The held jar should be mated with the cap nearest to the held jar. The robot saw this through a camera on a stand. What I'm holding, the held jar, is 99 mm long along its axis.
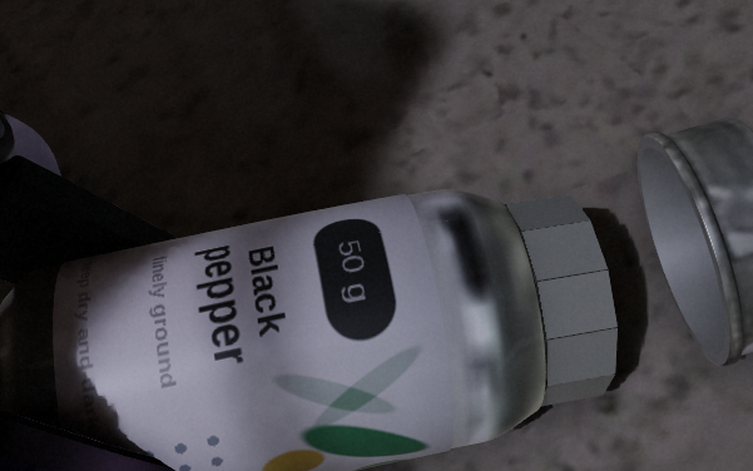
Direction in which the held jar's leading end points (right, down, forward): [0.98, -0.14, 0.14]
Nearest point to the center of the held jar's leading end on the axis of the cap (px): [577, 279]
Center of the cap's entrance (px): [681, 249]
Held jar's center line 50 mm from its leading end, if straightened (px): [314, 369]
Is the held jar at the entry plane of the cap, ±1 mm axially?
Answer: No
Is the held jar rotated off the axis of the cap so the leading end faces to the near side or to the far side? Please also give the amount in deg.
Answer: Far side, 10°
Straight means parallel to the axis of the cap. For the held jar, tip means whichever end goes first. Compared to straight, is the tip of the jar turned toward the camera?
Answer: No
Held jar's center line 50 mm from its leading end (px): [305, 339]
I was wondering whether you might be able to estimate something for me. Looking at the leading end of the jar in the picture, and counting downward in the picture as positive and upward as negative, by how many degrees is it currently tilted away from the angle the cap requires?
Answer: +6°
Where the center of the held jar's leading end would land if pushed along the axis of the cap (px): [679, 263]
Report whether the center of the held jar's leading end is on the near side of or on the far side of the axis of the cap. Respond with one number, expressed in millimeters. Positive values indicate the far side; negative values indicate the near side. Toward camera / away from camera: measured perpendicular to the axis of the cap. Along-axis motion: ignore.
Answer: +4.5
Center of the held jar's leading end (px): [578, 292]
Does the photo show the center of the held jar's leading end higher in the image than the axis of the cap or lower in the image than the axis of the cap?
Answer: Lower
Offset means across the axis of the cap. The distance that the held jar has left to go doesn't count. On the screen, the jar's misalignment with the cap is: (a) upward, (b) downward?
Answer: (b) downward
